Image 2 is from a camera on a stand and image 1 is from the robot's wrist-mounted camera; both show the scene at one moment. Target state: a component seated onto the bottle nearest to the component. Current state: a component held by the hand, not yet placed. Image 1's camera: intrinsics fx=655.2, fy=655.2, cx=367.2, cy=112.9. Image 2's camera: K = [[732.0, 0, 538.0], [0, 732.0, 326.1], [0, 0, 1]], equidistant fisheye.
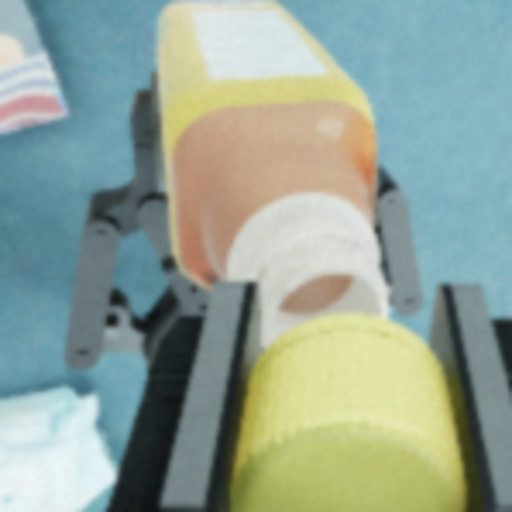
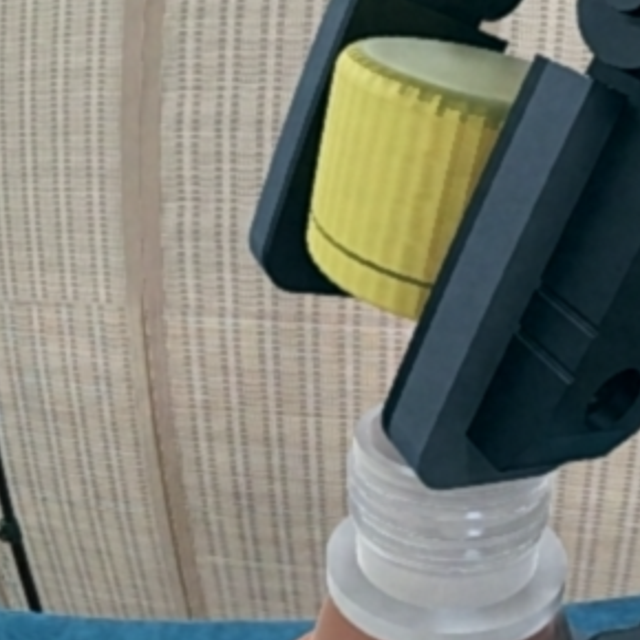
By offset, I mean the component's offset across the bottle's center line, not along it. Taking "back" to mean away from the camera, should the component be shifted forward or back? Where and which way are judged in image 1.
back

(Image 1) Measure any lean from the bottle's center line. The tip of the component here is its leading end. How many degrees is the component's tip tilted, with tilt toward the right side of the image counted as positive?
14°

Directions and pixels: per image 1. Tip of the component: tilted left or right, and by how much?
Right by 14°

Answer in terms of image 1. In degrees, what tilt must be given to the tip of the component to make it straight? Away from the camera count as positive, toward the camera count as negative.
-5°

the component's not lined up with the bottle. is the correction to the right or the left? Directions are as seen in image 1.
to the right

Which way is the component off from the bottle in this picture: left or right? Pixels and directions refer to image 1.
left

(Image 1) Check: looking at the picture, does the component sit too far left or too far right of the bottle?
Too far left
